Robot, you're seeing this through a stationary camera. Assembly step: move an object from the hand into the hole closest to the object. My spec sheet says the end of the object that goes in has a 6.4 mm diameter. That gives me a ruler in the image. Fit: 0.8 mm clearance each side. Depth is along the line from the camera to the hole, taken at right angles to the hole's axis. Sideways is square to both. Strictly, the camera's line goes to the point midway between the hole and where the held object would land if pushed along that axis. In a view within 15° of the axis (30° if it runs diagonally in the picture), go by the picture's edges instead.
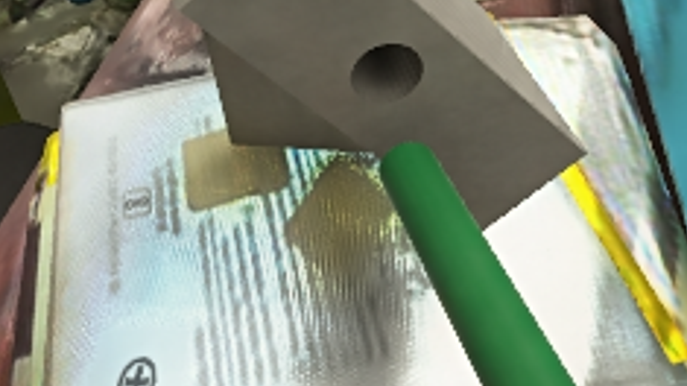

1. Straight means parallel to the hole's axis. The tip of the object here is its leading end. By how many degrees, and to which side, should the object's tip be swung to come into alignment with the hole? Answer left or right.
5.4 degrees, right
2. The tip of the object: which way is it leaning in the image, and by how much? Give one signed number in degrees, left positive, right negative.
5.4°
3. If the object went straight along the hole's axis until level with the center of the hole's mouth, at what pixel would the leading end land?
(390, 129)
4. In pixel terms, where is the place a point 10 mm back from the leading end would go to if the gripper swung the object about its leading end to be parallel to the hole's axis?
(438, 244)
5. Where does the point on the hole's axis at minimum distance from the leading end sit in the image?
(401, 105)
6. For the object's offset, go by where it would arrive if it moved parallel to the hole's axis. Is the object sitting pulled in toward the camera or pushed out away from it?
Pushed out away from the camera, 8 mm.
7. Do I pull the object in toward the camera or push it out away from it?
Pull it in toward the camera, 8 mm.
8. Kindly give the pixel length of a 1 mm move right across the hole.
9.2
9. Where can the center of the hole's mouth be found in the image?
(386, 74)
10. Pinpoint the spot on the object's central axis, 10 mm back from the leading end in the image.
(446, 238)
